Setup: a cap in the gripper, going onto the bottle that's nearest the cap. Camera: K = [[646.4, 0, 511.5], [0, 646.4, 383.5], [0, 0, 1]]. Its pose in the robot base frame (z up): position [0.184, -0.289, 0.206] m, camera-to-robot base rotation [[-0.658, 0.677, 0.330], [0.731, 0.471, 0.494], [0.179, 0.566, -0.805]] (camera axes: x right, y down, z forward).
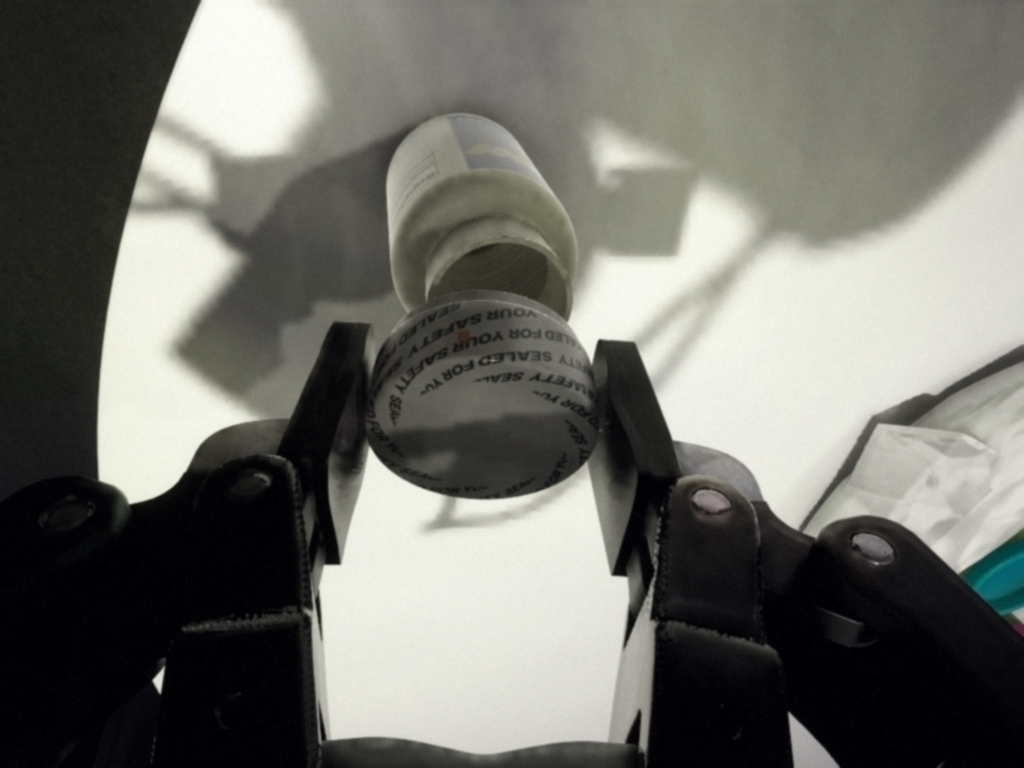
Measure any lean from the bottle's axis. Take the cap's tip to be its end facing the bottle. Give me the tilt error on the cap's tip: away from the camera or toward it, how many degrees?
Toward the camera, 11°
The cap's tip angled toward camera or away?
toward
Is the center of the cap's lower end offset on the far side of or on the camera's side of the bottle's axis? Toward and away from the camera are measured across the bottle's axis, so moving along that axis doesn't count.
Camera's side
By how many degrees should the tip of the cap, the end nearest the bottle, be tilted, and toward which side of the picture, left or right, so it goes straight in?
13° to the left
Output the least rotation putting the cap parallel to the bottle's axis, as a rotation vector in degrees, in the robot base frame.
[2, -17, 0]
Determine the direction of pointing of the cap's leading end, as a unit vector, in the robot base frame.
[-0.28, -0.03, -0.96]
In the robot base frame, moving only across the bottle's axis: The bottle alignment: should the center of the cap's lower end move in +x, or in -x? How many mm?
4 mm -x
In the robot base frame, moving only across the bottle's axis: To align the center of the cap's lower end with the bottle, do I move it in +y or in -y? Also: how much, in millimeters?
6 mm +y
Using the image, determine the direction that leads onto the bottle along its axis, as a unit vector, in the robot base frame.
[0.00, 0.00, -1.00]
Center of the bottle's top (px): (501, 308)
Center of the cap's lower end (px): (484, 365)
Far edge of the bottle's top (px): (518, 367)
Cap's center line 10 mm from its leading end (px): (483, 406)
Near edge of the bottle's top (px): (481, 240)
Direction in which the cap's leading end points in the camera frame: [0.00, -0.75, 0.66]
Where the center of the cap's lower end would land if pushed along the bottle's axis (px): (468, 305)
